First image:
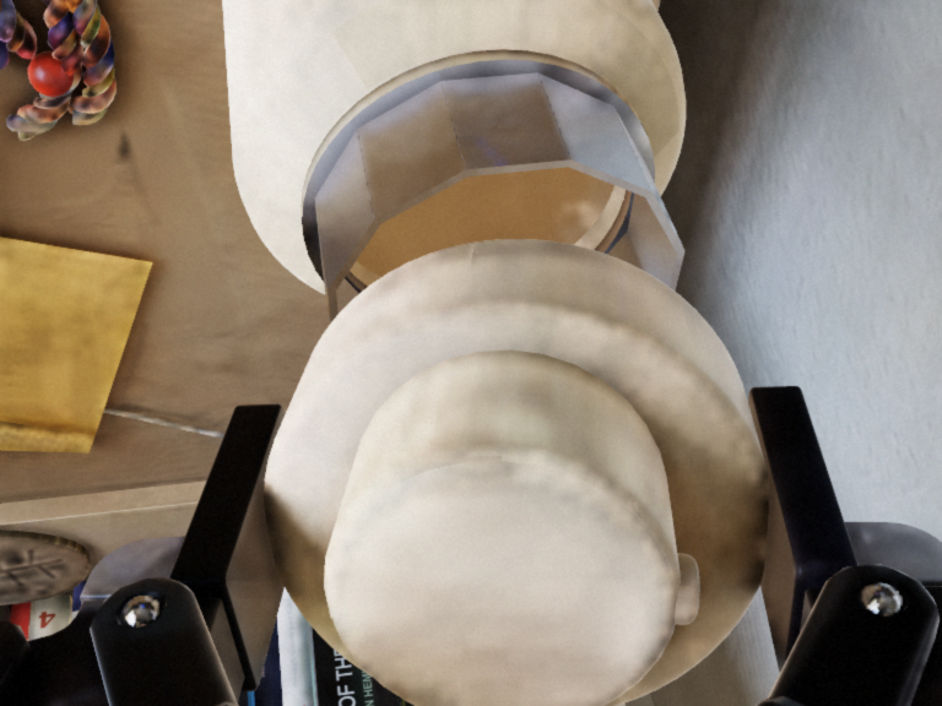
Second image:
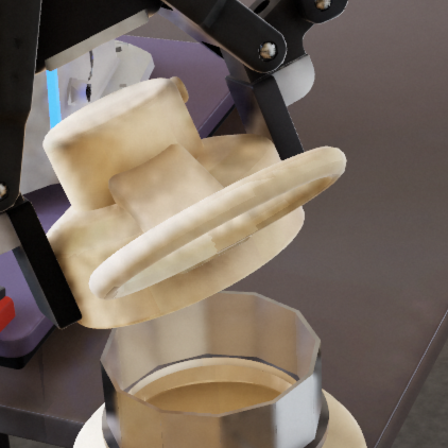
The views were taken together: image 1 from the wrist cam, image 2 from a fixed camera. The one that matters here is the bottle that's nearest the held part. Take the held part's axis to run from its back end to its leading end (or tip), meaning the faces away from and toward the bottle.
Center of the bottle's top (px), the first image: (506, 303)
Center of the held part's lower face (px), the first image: (519, 444)
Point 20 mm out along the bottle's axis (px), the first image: (531, 390)
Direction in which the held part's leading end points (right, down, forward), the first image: [0.08, -0.48, 0.87]
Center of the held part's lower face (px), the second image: (188, 266)
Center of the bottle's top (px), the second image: (209, 350)
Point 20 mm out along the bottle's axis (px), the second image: (205, 293)
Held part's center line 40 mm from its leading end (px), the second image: (128, 139)
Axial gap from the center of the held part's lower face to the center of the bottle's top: 30 mm
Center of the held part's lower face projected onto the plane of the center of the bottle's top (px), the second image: (195, 354)
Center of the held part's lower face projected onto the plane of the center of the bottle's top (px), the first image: (482, 306)
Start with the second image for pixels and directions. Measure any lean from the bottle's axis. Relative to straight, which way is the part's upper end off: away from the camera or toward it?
Its upper end is off away from the camera.
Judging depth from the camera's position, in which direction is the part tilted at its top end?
Away from the camera's position
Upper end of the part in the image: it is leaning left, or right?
left
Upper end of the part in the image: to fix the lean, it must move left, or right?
right
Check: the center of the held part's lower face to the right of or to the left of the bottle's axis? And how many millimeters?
Left, 4 mm
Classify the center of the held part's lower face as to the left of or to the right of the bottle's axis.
Left
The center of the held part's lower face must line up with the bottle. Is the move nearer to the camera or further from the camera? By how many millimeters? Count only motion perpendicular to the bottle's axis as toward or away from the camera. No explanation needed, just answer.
Further, 1 mm
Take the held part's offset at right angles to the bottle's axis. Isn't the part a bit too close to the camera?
Yes
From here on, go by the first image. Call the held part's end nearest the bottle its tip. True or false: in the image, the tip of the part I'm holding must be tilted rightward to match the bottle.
False
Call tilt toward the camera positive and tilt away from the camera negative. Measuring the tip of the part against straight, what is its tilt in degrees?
-23°
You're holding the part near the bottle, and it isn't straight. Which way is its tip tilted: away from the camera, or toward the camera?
away
